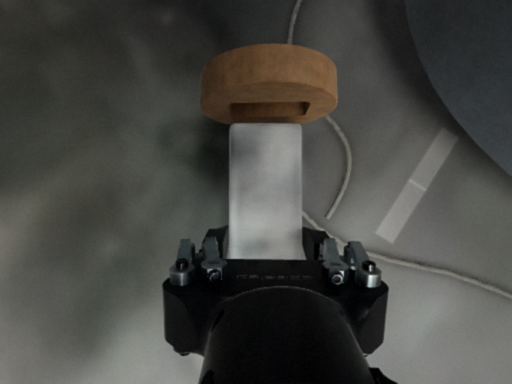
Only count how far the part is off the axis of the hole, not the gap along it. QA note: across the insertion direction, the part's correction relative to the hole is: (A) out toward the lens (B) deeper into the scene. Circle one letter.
A

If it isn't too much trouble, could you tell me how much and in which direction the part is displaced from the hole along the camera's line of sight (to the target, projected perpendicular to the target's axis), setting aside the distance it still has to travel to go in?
18 mm away from the camera

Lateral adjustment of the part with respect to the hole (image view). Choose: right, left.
Right

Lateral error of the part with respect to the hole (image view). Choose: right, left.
Left

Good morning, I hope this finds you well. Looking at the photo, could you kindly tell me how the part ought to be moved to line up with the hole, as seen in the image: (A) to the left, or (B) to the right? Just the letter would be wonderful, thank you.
B
